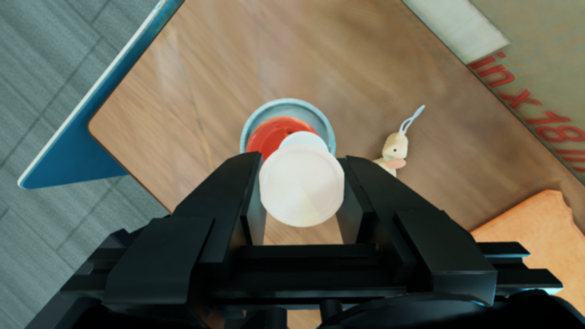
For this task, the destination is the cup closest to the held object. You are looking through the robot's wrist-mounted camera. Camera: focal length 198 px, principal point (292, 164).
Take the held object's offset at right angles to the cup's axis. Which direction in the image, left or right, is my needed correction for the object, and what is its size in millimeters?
Left, 11.1 mm
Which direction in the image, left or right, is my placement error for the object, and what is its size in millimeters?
Right, 11.1 mm
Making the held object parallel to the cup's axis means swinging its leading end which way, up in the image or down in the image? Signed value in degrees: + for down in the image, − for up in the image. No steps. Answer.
9
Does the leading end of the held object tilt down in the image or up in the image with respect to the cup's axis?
up
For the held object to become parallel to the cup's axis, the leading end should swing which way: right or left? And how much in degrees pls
0°
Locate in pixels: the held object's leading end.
(302, 157)
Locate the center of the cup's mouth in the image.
(284, 156)
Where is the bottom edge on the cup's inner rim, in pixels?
(284, 192)
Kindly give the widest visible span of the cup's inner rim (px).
72
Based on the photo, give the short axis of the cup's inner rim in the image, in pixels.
71
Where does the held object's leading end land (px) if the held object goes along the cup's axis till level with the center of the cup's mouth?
(303, 156)
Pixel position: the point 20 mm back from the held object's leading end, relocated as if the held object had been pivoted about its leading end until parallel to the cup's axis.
(302, 158)
